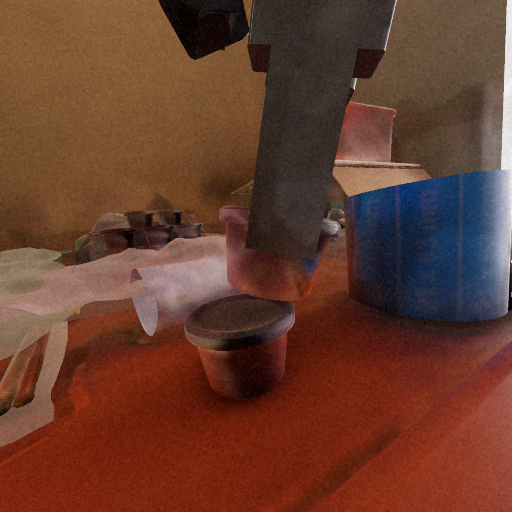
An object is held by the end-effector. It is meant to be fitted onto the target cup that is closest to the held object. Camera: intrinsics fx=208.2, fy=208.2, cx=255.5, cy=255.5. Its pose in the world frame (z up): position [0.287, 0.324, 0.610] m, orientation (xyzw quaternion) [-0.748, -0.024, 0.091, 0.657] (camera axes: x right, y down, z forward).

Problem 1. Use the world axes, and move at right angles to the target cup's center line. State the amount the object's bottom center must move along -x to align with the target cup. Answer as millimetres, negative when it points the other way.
11.6

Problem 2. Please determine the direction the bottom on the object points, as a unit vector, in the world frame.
[-0.25, -0.02, -0.97]

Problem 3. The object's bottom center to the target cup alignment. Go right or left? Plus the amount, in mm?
left, 11.3 mm

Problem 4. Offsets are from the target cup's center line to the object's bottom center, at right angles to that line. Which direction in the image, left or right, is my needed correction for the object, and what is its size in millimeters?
Left, 11.3 mm

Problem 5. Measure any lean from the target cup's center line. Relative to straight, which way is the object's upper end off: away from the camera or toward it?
Its upper end is off toward the camera.

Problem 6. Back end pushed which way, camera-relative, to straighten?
Away from the camera.

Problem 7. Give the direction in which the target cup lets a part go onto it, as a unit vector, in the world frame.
[0.00, 0.00, -1.00]

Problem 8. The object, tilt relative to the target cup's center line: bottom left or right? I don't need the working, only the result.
left

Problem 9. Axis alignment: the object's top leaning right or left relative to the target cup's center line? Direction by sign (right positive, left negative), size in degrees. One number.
14

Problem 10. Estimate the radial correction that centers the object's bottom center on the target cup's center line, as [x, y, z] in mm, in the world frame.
[-11.6, 0.1, 0.0]

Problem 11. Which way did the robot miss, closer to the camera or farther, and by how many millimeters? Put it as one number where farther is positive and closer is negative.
-2.5 mm

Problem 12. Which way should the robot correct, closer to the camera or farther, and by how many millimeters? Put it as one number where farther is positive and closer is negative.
+2.5 mm
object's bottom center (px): (267, 286)
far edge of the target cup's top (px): (241, 292)
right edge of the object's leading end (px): (307, 291)
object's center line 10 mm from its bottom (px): (272, 259)
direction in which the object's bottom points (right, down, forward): [-0.15, 0.98, 0.14]
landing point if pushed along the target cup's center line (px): (269, 307)
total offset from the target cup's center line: 11.6 mm
